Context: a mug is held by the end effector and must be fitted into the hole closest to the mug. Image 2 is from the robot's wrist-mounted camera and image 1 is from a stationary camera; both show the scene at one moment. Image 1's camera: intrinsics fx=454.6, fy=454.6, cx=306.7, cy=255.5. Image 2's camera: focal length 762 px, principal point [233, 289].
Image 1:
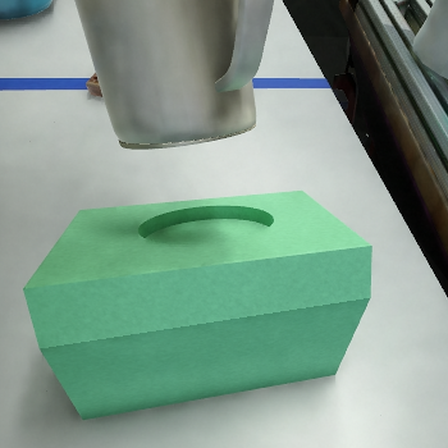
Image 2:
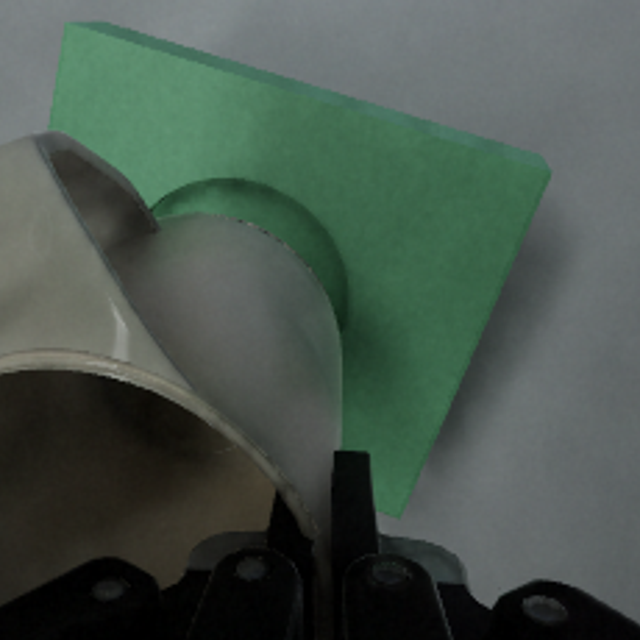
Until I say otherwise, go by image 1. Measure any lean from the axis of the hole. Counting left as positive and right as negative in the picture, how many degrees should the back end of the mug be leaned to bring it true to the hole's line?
-5.5°
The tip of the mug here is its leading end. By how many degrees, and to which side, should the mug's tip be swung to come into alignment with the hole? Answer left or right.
5.5 degrees, left
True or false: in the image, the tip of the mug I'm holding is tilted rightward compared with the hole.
True
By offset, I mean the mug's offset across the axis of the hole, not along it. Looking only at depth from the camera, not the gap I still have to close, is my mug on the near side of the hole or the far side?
It's on the near side.
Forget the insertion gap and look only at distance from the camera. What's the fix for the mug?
Move it away from the camera.
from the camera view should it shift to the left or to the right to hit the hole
to the right
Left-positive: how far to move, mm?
-5 mm
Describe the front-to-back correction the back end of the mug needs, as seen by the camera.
Leaning away from the camera
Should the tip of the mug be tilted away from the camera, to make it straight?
No
